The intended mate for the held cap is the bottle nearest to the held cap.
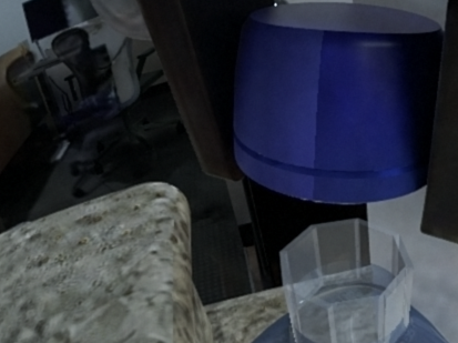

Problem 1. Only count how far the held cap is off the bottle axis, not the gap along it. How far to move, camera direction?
1.1 mm away from the camera.
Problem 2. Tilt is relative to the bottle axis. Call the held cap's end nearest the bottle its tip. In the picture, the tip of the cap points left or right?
left
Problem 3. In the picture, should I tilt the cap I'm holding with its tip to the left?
No
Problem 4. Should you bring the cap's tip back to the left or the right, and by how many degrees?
The right, 7°
